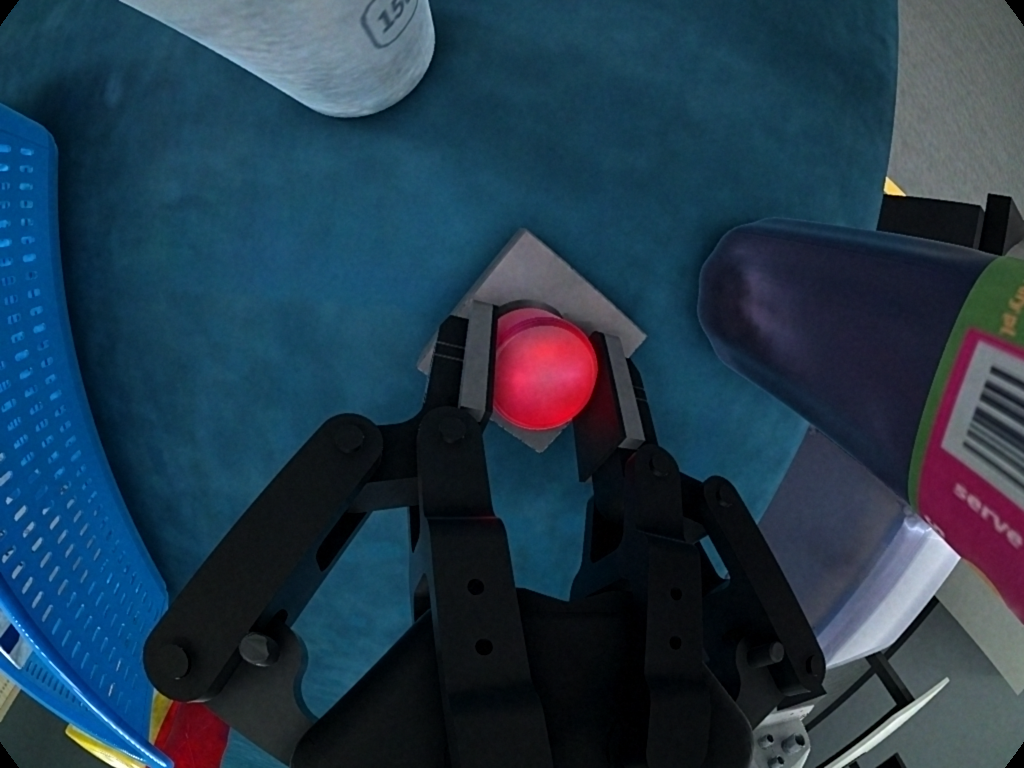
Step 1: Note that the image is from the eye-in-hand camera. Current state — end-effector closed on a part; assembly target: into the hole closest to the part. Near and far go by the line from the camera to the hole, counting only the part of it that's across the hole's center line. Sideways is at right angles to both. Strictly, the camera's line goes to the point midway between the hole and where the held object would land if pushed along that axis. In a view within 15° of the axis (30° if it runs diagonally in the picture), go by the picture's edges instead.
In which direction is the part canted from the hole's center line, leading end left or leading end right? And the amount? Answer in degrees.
6° left

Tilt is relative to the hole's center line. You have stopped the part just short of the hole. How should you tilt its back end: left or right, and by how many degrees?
Left, 6°

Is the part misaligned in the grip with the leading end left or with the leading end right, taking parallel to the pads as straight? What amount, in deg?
1° left

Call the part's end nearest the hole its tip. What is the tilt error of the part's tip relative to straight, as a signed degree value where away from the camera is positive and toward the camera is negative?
+3°

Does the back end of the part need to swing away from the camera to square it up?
Yes

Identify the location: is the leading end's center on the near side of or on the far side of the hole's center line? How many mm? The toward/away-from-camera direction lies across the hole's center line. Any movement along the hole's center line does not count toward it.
0.1 mm to the near side

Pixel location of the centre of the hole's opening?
(524, 349)

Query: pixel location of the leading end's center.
(528, 358)

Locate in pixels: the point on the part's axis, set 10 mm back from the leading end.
(536, 367)

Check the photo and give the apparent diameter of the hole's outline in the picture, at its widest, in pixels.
101

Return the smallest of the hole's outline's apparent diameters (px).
95

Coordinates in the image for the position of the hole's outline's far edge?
(541, 392)

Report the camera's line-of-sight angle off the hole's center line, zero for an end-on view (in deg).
19

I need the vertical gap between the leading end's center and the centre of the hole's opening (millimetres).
9.6

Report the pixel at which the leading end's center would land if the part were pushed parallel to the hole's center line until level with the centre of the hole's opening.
(524, 349)

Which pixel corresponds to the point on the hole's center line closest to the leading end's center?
(528, 359)

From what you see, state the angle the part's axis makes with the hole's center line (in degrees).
7
